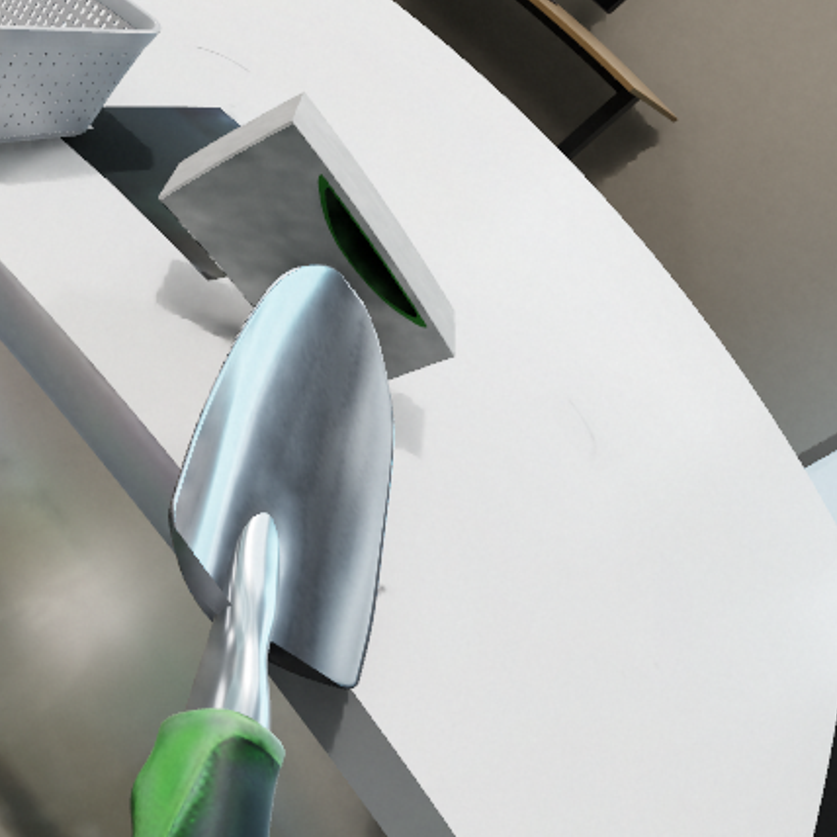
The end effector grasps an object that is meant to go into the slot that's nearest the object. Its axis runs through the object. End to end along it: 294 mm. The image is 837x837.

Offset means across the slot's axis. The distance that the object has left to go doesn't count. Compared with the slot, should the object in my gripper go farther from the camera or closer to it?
It should go closer to the camera.
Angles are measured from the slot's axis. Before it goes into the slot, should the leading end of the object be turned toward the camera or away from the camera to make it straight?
away
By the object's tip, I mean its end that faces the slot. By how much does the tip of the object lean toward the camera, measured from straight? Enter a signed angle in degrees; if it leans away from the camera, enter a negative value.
8°
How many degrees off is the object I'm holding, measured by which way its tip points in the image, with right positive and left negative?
5°
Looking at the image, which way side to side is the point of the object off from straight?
Right
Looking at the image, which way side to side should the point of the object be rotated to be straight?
Left
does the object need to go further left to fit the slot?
no
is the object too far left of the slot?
yes
